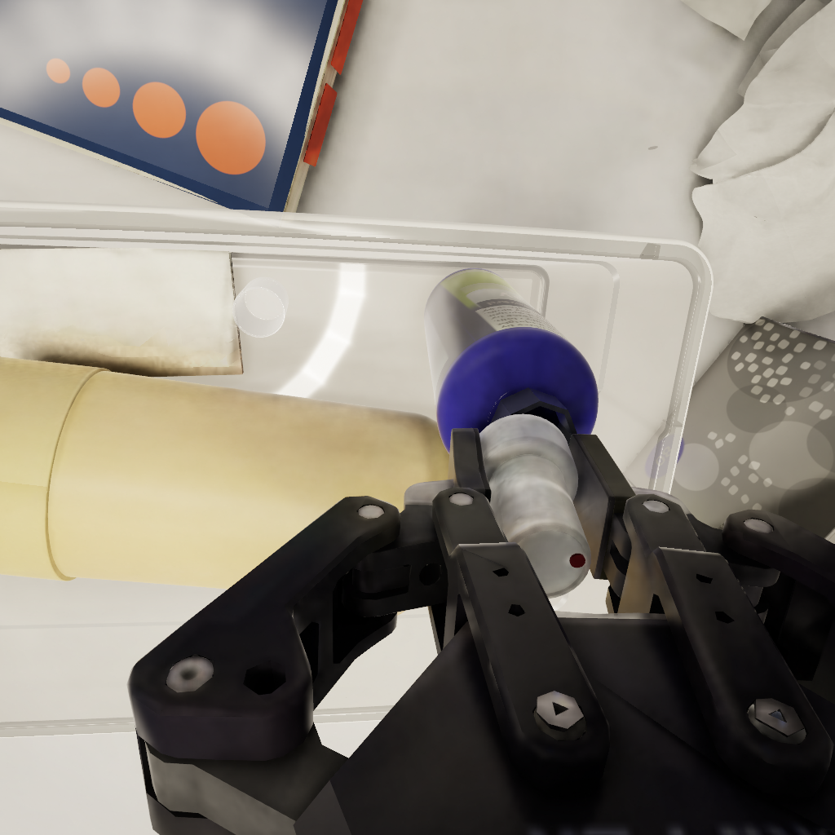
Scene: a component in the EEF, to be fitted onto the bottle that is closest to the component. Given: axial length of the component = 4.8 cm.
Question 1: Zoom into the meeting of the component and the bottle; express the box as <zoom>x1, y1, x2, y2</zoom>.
<zoom>430, 370, 670, 610</zoom>
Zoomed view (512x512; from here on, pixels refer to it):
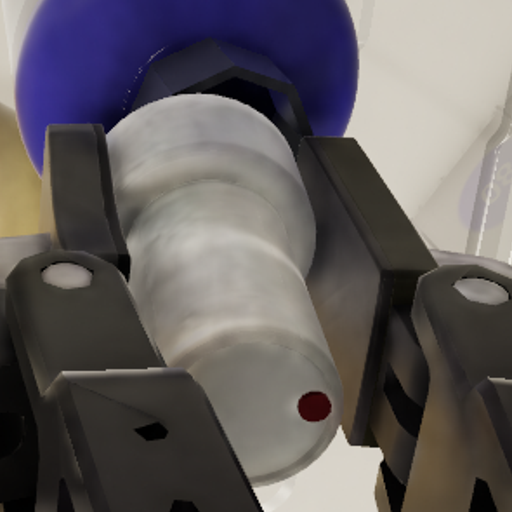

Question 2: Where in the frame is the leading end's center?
(189, 191)

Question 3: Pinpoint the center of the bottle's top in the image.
(231, 148)

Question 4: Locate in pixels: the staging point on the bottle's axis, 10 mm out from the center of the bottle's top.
(255, 179)

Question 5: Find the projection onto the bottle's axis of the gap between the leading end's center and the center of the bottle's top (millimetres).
2.1 mm

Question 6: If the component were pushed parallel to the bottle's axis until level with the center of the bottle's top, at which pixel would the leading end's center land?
(185, 185)

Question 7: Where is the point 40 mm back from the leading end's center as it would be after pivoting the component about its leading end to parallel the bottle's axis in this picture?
(292, 355)

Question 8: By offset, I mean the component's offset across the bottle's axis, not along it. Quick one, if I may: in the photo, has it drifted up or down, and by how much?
Down, 5.0 mm

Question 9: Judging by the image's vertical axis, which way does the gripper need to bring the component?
Up

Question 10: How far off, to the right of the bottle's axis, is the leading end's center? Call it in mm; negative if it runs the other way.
-5.9

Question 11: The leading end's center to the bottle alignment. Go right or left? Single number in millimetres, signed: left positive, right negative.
-5.9

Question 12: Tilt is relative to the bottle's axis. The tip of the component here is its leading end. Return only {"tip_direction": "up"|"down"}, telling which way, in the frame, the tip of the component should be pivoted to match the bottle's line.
{"tip_direction": "down"}

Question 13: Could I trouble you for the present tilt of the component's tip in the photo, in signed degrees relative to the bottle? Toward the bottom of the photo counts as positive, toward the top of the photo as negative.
-2°
